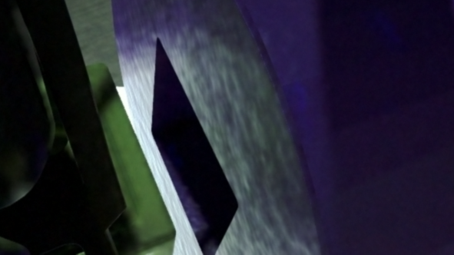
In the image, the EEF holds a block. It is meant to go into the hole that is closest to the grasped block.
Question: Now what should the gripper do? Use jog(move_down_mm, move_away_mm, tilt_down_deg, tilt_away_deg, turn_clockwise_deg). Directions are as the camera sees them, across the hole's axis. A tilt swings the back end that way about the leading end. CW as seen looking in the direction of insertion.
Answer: jog(-2.7, -1.6, -1, -1, 2)
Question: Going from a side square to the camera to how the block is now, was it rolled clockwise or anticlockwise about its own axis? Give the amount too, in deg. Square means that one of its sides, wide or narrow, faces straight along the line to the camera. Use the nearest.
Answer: Anticlockwise, 25 deg
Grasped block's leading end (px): [140, 184]
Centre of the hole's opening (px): [184, 160]
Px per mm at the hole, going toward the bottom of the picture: 3.3
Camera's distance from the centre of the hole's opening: 14.5 cm
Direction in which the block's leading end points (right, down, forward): [0.88, -0.28, 0.37]
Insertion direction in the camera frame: [0.88, -0.27, 0.38]
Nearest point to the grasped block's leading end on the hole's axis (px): [137, 175]
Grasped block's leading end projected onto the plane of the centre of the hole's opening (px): [186, 169]
